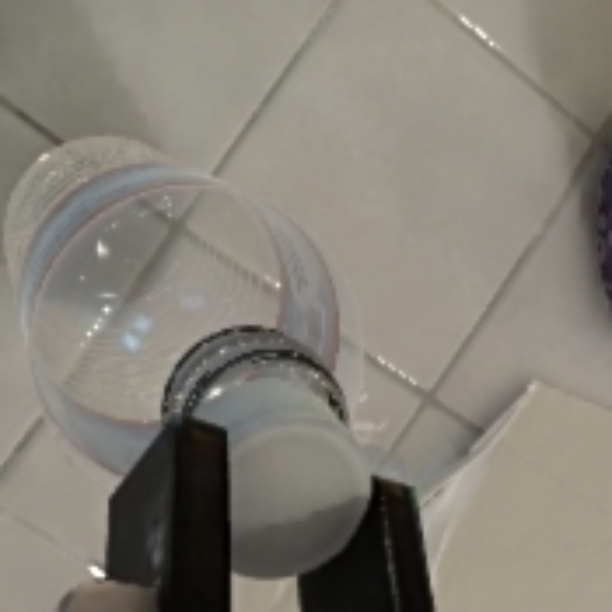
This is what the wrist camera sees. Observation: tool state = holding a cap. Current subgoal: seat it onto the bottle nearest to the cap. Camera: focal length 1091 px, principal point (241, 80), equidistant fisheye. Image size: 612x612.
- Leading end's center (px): (257, 462)
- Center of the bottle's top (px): (274, 441)
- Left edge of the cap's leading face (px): (167, 470)
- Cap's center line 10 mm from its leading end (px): (279, 493)
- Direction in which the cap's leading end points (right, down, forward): [-0.27, -0.11, 0.96]
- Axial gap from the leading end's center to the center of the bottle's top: 3.0 mm
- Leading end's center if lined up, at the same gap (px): (280, 448)
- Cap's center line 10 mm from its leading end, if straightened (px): (277, 488)
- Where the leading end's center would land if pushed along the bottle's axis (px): (252, 454)
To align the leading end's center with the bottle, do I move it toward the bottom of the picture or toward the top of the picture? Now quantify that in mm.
Up, 1.7 mm
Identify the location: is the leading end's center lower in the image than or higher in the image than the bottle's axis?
Lower
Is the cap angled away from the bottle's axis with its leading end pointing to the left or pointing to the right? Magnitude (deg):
Left, 1 degree
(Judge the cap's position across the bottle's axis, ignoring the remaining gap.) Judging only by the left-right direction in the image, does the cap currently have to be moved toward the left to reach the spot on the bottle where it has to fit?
No
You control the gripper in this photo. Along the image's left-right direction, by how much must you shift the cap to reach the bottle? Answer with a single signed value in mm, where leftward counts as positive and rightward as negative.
-3.3 mm
